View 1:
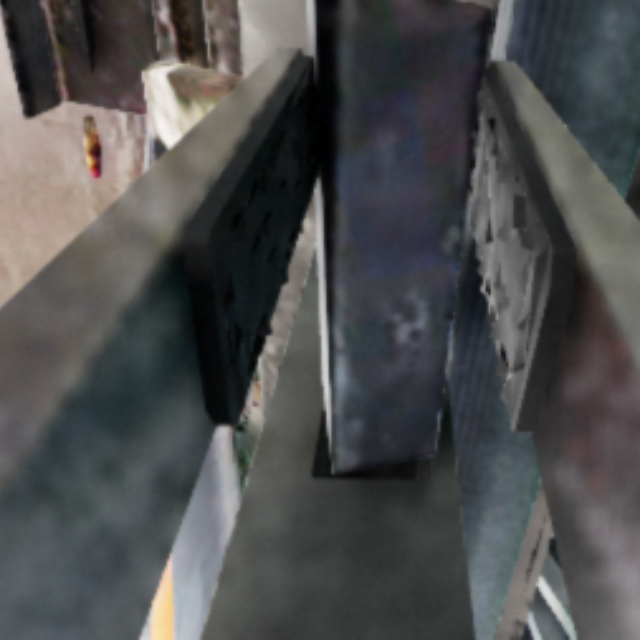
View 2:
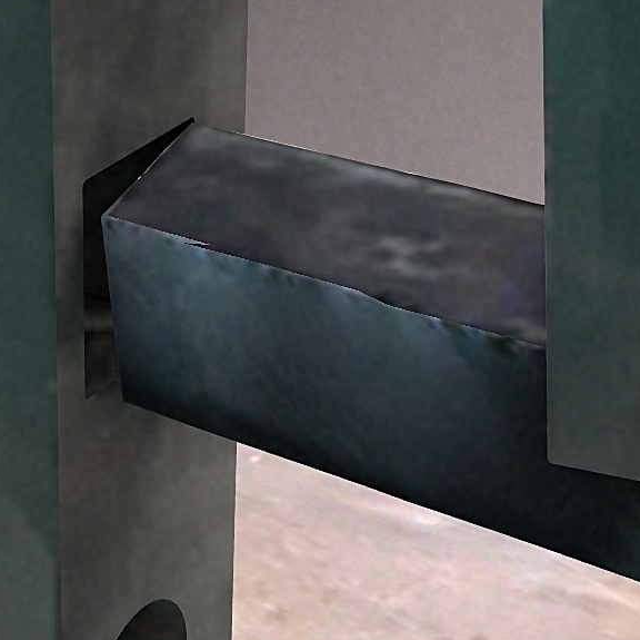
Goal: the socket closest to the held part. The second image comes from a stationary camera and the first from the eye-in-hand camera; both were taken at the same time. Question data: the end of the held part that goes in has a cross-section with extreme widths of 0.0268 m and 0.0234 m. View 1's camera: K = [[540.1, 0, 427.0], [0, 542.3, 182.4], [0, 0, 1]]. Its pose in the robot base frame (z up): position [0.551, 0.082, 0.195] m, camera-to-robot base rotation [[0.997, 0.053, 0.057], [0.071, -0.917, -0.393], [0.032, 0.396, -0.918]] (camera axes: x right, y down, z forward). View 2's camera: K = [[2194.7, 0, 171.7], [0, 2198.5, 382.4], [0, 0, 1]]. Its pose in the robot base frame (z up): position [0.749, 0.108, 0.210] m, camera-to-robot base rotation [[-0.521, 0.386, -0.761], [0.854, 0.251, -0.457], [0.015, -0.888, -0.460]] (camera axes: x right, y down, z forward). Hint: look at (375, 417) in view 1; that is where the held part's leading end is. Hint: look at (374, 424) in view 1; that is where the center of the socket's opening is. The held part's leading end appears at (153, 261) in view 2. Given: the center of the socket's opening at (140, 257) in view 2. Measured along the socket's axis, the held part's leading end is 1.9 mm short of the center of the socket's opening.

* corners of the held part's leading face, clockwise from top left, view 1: (322, 381), (408, 371), (436, 459), (332, 477)
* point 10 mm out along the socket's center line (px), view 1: (375, 390)
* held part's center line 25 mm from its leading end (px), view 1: (378, 325)
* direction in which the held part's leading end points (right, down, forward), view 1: [-0.07, 0.93, 0.37]
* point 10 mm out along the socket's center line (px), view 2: (213, 276)
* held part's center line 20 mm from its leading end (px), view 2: (303, 305)
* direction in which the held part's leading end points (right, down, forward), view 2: [-0.85, -0.27, 0.44]
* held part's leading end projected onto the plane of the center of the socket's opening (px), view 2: (139, 258)
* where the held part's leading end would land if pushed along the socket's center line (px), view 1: (374, 424)
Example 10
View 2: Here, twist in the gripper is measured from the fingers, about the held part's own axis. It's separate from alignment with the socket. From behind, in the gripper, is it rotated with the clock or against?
against
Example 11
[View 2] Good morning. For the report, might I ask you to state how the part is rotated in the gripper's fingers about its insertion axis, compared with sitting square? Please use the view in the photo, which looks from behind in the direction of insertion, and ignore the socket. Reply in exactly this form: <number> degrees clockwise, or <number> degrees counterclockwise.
12 degrees counterclockwise
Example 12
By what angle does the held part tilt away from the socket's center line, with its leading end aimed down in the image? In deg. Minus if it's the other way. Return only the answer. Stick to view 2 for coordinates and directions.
-1
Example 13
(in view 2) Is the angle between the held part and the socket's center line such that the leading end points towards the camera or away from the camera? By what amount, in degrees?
1° towards
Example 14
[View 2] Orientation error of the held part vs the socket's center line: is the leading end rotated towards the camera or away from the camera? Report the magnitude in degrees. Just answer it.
1° towards
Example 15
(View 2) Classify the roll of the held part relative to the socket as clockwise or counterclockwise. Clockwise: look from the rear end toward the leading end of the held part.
counterclockwise
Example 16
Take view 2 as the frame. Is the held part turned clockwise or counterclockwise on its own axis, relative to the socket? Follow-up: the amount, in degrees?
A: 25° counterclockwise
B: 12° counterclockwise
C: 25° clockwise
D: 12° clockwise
B
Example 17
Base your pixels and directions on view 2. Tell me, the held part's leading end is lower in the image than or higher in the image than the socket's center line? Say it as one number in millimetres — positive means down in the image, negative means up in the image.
0.1
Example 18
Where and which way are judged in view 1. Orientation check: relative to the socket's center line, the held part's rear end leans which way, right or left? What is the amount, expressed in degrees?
0°
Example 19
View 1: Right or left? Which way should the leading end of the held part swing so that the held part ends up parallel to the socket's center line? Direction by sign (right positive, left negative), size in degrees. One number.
0
